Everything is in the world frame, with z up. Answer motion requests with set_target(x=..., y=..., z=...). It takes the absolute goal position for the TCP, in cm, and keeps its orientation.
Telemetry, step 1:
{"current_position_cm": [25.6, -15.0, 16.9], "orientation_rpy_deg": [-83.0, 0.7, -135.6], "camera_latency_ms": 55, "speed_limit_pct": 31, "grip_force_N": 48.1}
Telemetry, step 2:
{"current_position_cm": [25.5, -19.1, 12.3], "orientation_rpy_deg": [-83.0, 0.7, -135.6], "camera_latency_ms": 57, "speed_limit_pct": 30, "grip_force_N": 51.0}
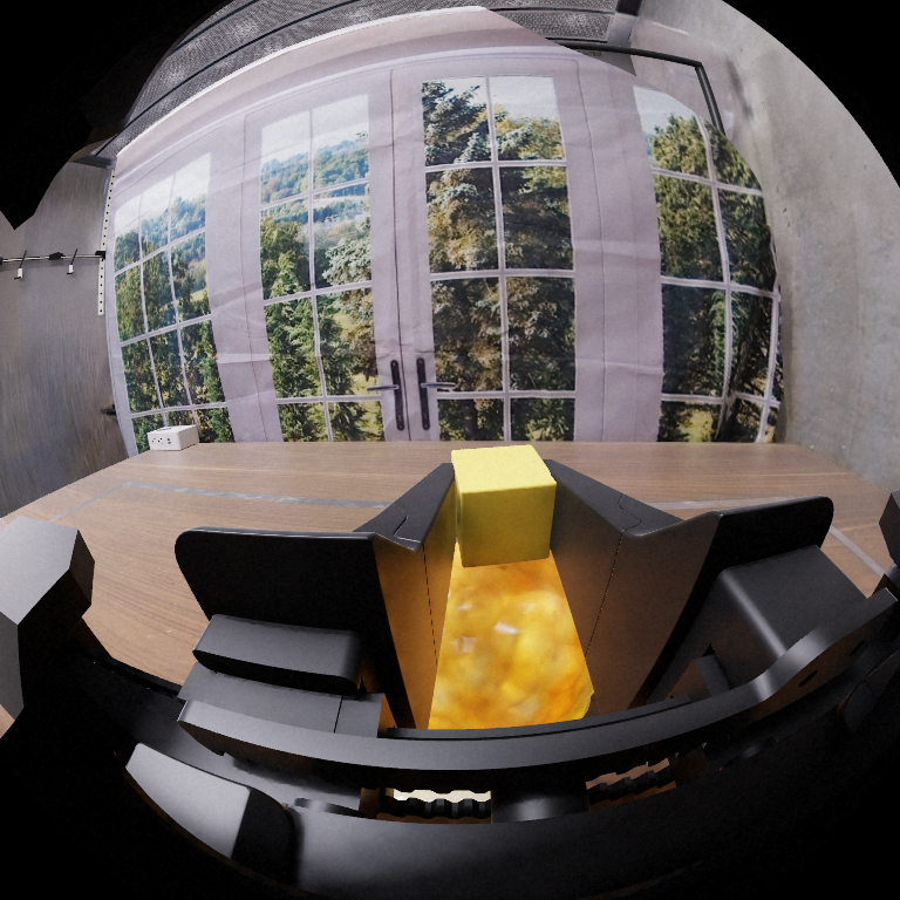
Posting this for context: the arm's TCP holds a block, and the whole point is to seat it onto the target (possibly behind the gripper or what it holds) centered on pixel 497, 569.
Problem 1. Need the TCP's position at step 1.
[25.6, -15.0, 16.9]
